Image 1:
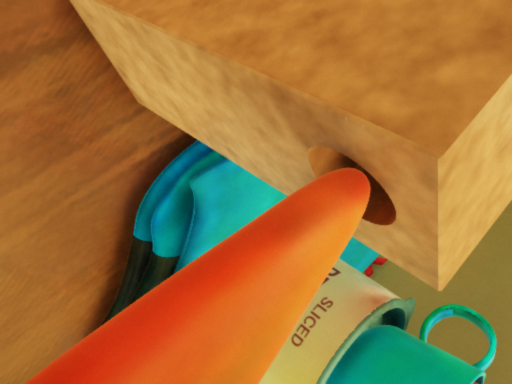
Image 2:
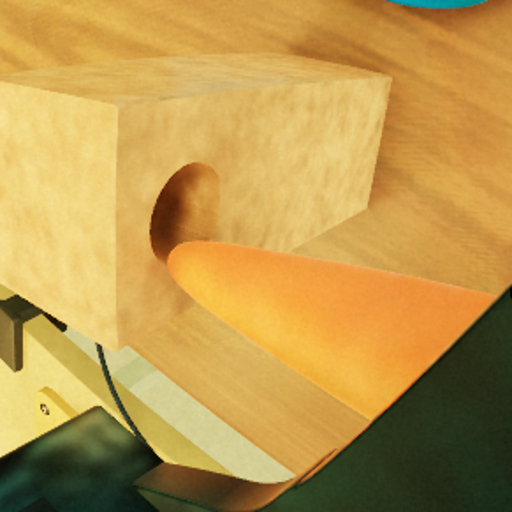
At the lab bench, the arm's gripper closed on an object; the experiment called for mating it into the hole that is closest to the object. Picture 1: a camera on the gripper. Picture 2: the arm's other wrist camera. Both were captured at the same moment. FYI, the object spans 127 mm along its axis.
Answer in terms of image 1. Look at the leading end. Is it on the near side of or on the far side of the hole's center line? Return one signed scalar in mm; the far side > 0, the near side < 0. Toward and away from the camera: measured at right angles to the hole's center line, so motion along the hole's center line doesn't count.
-7.5
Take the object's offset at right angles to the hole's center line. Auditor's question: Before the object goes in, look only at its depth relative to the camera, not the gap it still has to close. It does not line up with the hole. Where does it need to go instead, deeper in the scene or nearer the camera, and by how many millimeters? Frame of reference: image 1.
Deeper in the scene, 7.5 mm
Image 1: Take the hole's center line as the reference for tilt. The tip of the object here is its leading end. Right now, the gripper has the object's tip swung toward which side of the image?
Right
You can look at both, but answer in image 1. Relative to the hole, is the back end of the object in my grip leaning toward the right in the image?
No
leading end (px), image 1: x=362, y=174
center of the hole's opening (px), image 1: x=349, y=186
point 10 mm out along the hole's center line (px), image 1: x=312, y=228
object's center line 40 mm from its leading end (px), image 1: x=174, y=364
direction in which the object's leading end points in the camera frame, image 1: [0.71, -0.67, 0.24]
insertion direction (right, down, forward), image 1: [0.67, -0.70, 0.25]
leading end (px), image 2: x=171, y=256
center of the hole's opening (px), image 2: x=187, y=215
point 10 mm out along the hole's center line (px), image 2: x=234, y=232
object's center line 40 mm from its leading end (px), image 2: x=387, y=345
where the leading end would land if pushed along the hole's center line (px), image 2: x=171, y=256
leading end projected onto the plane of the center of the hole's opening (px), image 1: x=362, y=174
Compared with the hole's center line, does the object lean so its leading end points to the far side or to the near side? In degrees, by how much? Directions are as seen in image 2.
near side, 3 degrees
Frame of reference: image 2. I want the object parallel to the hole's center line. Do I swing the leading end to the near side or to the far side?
far side
